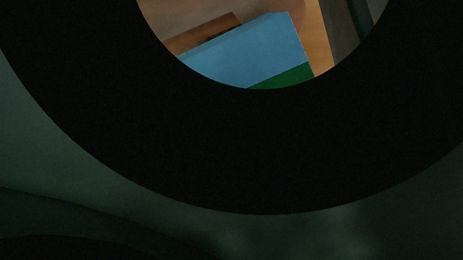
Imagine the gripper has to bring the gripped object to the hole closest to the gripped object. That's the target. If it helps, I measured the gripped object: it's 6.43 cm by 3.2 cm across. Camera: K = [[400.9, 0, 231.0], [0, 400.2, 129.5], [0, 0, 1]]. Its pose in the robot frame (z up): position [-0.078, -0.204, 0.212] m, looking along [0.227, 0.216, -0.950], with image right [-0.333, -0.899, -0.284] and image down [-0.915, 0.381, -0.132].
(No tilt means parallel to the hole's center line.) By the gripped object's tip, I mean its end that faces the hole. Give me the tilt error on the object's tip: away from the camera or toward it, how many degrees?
Away from the camera, 9.8°

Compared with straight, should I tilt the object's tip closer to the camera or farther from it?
Closer to the camera.

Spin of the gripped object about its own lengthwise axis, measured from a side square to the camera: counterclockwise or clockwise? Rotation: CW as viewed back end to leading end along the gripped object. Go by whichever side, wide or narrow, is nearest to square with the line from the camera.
counterclockwise

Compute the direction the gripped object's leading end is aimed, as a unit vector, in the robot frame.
[0.99, -0.01, -0.16]

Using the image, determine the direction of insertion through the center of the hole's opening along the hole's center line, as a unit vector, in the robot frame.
[1.00, -0.06, 0.00]

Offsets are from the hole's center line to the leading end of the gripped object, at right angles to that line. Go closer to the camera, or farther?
Farther.

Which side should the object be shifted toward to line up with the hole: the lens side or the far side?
the far side

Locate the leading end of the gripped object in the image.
(212, 62)

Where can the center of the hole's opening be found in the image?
(166, 62)

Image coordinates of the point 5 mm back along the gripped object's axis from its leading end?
(215, 73)

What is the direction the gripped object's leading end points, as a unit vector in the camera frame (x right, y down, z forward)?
[-0.27, -0.89, 0.38]

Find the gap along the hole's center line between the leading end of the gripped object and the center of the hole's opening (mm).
6.8 mm

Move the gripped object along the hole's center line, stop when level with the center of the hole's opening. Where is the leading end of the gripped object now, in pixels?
(207, 46)

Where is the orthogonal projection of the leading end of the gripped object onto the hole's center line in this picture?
(170, 78)
